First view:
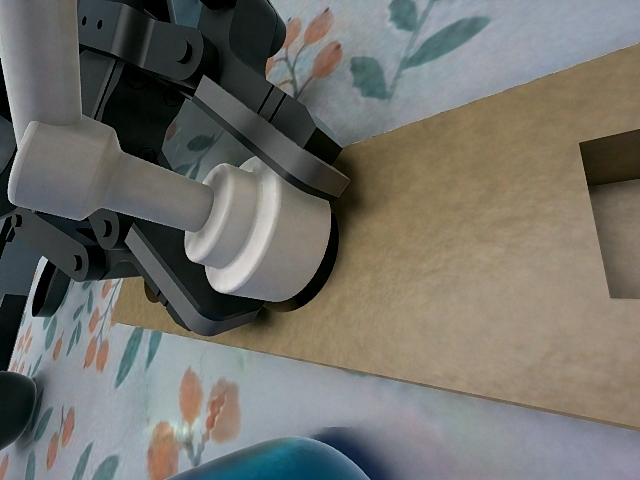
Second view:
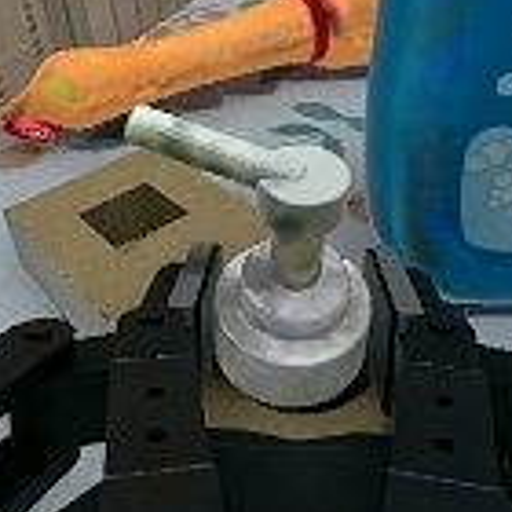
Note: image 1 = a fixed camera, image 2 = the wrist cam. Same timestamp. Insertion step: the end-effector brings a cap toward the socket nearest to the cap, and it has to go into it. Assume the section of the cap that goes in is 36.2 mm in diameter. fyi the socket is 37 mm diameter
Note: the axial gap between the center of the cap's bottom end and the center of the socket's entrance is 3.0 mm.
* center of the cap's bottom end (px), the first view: (287, 238)
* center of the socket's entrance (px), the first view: (286, 248)
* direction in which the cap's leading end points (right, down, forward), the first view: [0.72, 0.26, 0.65]
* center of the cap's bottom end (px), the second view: (289, 339)
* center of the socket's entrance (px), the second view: (304, 349)
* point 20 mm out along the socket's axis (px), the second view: (300, 287)
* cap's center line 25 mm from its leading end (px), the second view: (295, 270)
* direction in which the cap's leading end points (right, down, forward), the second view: [-0.04, 0.78, 0.63]
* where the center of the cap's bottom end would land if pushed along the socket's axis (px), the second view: (290, 347)
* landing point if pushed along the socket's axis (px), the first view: (294, 240)
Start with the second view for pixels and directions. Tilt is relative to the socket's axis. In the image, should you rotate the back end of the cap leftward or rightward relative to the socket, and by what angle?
Leftward, 6°
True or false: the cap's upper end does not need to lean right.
true
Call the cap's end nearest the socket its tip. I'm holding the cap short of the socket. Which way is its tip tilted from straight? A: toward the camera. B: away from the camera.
B
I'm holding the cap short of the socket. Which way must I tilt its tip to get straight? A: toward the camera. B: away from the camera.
A
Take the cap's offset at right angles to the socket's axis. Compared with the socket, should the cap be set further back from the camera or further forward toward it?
Further forward
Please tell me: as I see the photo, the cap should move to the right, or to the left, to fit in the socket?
To the right
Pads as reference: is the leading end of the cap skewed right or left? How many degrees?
left, 2 degrees
